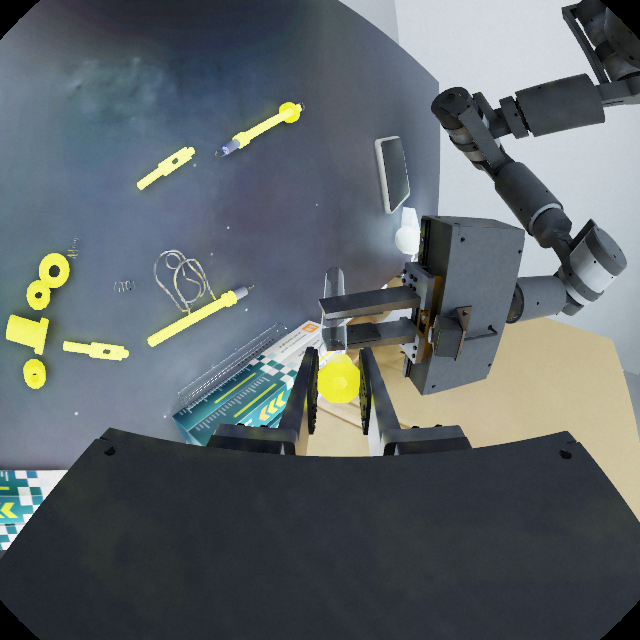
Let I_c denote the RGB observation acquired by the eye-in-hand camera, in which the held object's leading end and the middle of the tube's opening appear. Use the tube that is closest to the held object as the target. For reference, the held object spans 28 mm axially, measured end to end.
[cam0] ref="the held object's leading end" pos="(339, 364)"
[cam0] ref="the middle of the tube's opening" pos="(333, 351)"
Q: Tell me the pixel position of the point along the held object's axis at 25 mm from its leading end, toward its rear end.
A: (339, 381)
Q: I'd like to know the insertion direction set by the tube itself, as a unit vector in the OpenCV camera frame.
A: [0.05, -0.49, 0.87]
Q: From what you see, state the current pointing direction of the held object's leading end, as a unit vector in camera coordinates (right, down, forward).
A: [0.06, -0.20, 0.98]
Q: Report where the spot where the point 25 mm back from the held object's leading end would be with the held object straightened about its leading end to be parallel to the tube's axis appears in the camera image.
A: (339, 392)
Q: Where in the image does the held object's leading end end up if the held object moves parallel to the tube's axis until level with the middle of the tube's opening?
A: (339, 351)
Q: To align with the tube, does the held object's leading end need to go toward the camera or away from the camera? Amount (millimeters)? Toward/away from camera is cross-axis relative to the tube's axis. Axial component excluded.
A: 0 mm
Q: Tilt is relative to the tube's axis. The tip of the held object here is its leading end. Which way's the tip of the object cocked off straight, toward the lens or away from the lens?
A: Away
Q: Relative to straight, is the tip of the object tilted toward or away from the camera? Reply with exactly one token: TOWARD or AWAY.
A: AWAY
